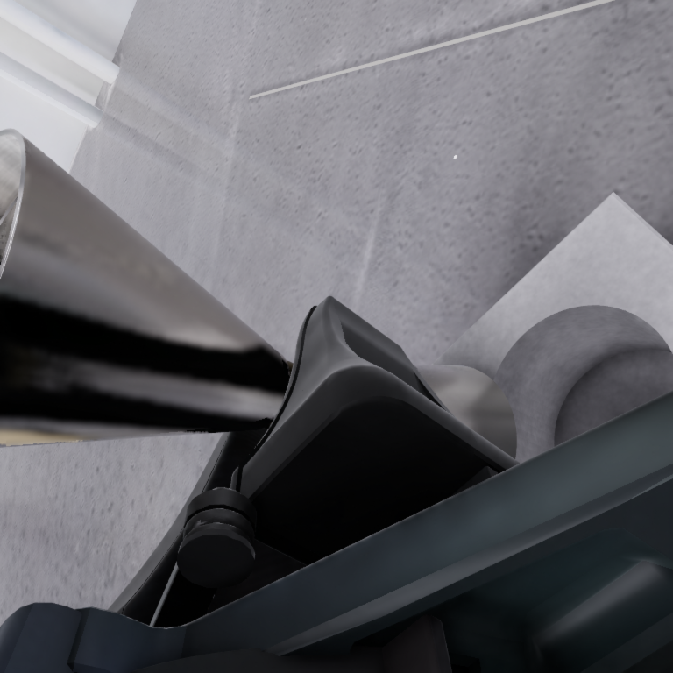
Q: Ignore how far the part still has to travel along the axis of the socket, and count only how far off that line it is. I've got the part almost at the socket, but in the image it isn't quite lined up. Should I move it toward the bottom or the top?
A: top
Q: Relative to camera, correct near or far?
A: Near
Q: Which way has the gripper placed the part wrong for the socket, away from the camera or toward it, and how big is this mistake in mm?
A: Away from the camera, 25.8 mm.
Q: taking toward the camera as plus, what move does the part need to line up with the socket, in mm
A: +25.8 mm
